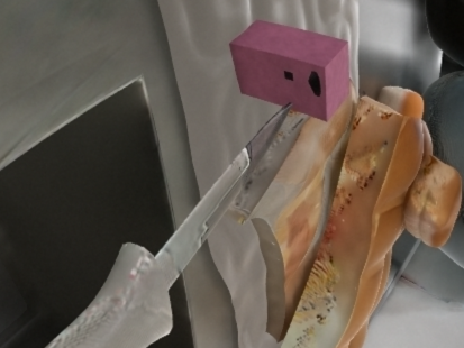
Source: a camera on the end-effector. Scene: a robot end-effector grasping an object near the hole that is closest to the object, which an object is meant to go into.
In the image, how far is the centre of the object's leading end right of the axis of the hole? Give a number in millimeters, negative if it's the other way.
-1.8
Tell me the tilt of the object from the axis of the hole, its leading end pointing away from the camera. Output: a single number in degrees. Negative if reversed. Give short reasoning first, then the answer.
If it were straight, the object would be seen about 46° from end-on
It's seen about 31° from end-on
Its rear end leans 46 - 31 = 15° closer to the camera, so its leading end points farther from the camera
So: 15
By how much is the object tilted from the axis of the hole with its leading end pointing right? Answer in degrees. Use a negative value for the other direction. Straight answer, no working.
-1
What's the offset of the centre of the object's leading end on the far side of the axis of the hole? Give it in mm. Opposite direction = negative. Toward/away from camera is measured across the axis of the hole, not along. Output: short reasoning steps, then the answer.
Leading end at (290, 104), hole at (314, 83)
Gap along the axis ≈ 20.3 mm
Pushed straight in, it lands at (308, 85)
Its miss has a component of 5.7 px farther from the camera
Scale that way ≈ 1.29 px/mm
Offset = 5.7 / 1.29 = 4.4 mm
So: 4.4
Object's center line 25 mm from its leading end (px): (274, 124)
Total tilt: 15°
